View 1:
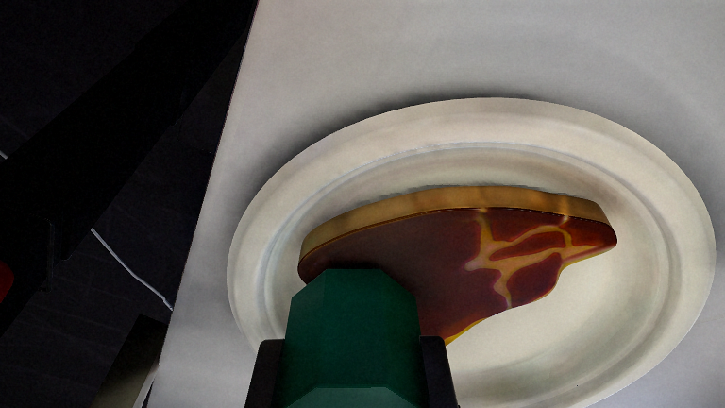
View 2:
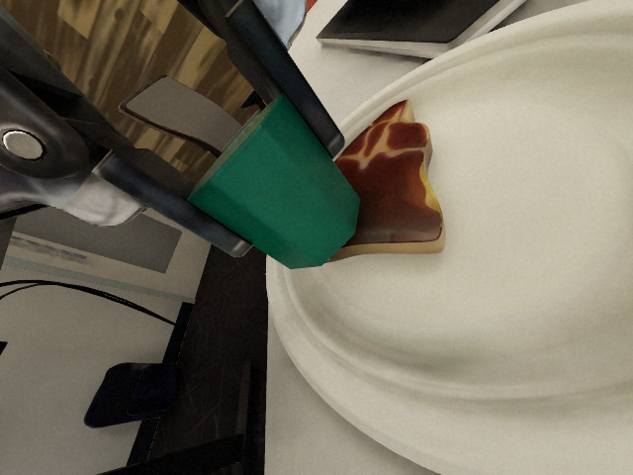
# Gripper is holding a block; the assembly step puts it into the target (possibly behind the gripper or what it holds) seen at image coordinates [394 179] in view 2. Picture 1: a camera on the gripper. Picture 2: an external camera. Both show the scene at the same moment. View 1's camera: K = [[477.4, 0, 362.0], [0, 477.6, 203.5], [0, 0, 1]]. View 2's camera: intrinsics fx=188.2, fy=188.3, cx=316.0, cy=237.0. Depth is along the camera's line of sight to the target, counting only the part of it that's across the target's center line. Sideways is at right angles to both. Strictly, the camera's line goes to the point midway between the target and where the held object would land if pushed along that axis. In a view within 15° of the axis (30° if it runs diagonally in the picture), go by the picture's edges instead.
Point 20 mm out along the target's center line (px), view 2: (373, 137)
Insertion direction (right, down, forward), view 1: [0.05, -0.61, 0.79]
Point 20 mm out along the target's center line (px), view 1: (466, 369)
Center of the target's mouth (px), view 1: (458, 315)
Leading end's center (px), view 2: (317, 227)
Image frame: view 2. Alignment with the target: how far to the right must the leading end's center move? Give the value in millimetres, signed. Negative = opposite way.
34.5
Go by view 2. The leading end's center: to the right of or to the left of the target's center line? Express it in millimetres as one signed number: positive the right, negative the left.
-34.5
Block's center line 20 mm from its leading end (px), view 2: (282, 194)
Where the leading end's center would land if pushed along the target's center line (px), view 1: (355, 298)
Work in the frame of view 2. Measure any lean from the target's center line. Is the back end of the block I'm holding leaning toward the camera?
No.
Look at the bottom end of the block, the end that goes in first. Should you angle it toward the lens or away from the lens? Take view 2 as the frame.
away
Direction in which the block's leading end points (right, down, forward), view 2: [0.60, 0.54, 0.59]
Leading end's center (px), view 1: (353, 315)
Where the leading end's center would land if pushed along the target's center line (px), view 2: (326, 234)
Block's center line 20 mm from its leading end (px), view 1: (353, 367)
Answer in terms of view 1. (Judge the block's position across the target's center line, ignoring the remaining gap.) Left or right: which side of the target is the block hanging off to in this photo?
left
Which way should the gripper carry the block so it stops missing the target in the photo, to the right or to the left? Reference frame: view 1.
It should carry it to the right.
